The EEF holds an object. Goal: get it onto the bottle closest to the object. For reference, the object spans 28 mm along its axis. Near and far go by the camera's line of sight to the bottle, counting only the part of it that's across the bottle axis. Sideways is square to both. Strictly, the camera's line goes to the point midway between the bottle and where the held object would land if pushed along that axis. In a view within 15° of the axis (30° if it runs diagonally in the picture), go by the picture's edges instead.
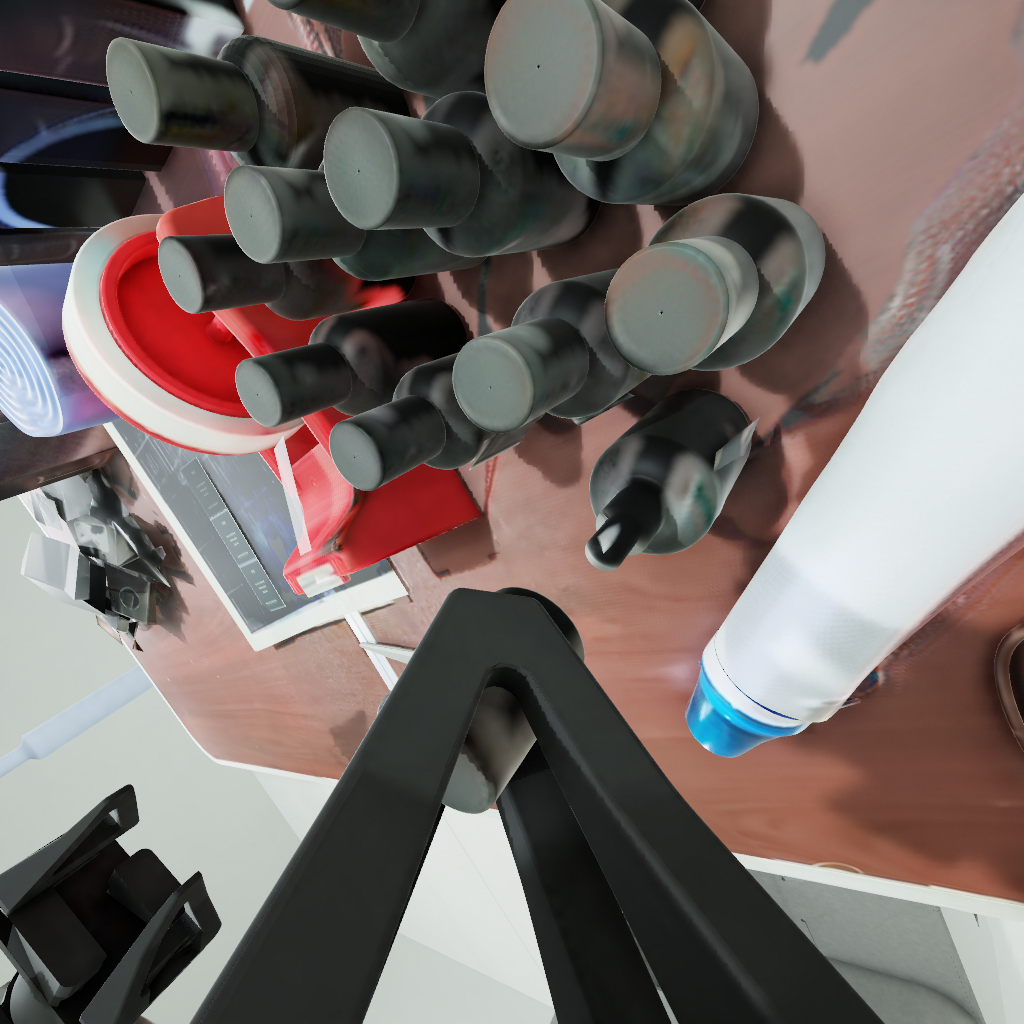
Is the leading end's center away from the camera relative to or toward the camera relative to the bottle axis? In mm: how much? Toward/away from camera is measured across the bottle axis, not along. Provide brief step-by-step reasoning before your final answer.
Leading end at (532, 635), bottle at (603, 554)
Gap along the axis ≈ 33.3 mm
Pushed straight on, it lands at (605, 546)
Its miss has a component of 7.9 px toward the camera
Scale that way ≈ 3.47 px/mm
Offset = 7.9 / 3.47 = 2.3 mm
Final answer: Toward, 2.3 mm
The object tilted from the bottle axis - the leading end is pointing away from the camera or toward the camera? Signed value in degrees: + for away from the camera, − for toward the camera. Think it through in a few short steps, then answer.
If it were straight, the object would be seen about 50° from end-on
It's seen about 50° from end-on
Its back end leans 50 - 50 = 0°
Final answer: 0
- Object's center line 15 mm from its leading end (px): (485, 692)
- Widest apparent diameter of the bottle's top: 41 px
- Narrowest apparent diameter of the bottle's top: 31 px
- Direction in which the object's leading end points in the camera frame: [0.53, -0.42, 0.74]
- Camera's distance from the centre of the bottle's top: 12.0 cm
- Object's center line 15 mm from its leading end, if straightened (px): (485, 693)
